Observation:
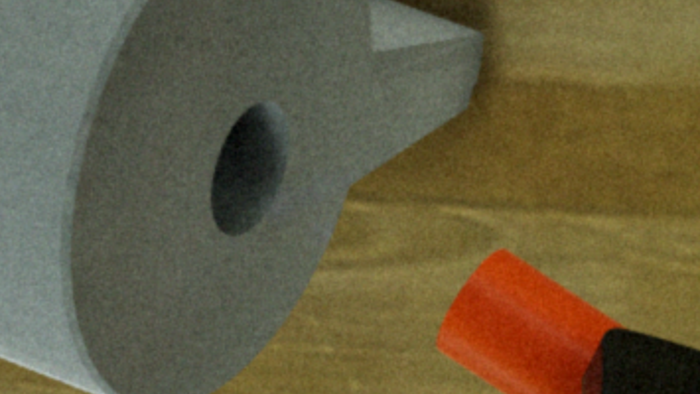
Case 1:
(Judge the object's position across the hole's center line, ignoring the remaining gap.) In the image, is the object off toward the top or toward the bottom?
Bottom

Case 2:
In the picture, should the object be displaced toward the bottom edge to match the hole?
No

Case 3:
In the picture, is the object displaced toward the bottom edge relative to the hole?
Yes

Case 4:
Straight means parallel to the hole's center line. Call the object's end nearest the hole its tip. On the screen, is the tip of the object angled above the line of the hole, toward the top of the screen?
Yes

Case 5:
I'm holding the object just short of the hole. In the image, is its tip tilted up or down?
Up
